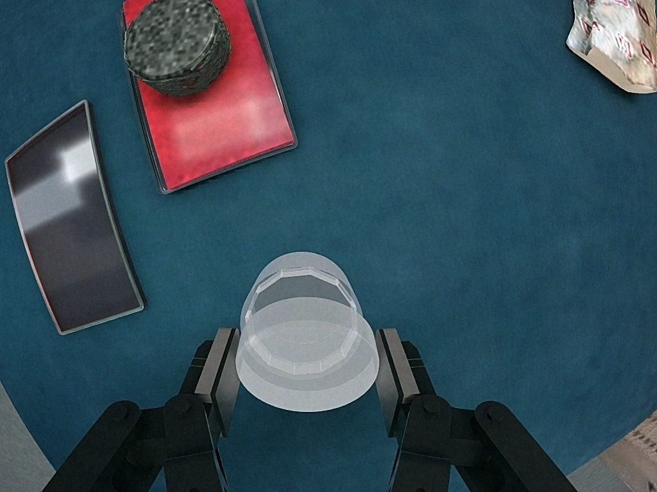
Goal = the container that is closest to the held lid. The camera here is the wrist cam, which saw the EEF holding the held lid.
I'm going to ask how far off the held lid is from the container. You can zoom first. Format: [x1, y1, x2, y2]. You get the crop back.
[140, 210, 400, 470]
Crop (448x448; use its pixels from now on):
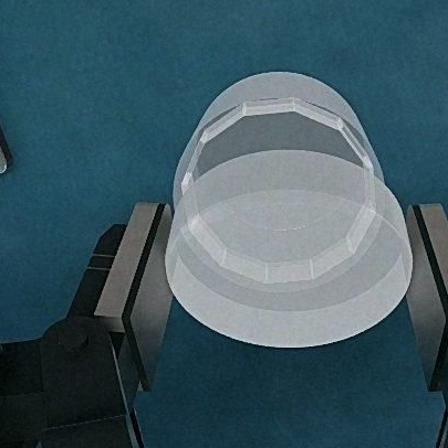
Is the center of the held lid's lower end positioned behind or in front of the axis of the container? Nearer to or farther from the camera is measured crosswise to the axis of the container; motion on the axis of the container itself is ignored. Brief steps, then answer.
Leading end at x=288, y=242, container at x=278, y=199
Gap along the axis ≈ 8.9 mm
Pushed straight on, it lands at x=288, y=225
Its miss has a component of 25.8 px away from the viewer
Scale that way ≈ 3.71 px/mm
Offset = 25.8 / 3.71 = 7.0 mm
Final answer: behind
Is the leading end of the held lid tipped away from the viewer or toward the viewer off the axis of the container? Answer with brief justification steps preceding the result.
If it were straight, the held lid would be seen about 27° from end-on
It's seen about 46° from end-on
Its back end leans 46 - 27 = 19° away from the viewer, so its leading end points toward the viewer
Final answer: toward
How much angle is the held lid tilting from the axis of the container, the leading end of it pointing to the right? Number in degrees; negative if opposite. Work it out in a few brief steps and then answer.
Leading end at x=288, y=242
10 mm back along its center line: x=288, y=274
If it were straight, that would be at x=289, y=262
The difference has a component of 0.5 px to the left
At about 4.63 px/mm, that's 0.5 / 4.63 = 0.1 mm
Its back end leans asin(0.1 / 10) = 1° that way, so its leading end points to the right
Final answer: 1
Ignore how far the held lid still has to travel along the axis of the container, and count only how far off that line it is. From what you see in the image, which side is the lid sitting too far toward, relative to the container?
The right
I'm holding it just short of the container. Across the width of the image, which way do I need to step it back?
To the left.
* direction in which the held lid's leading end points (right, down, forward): [-0.05, -0.47, 0.88]
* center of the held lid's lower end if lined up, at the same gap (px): x=278, y=215
